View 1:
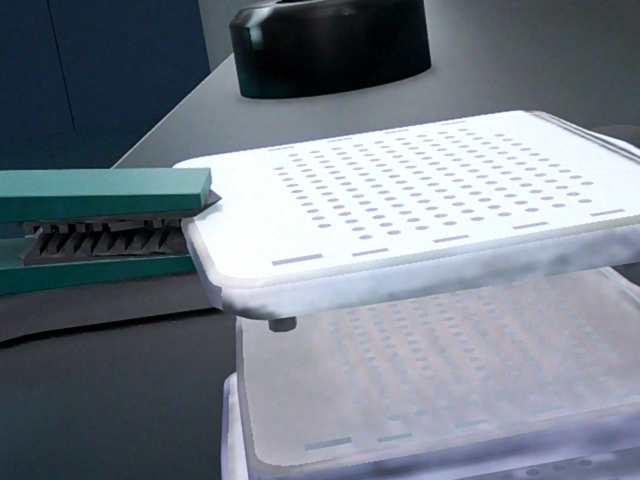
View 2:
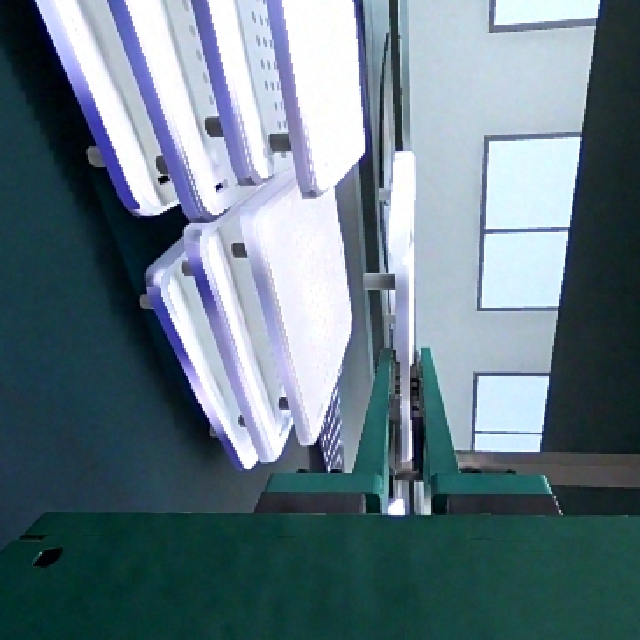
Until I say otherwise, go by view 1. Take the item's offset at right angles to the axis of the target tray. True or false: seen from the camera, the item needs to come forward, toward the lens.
False
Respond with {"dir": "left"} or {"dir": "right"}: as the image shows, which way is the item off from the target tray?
{"dir": "left"}
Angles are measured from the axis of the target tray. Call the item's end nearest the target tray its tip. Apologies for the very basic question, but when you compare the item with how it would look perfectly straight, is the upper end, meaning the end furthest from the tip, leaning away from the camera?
No
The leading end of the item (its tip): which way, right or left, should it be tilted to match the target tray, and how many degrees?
Right, 3°
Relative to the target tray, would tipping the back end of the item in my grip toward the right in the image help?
No
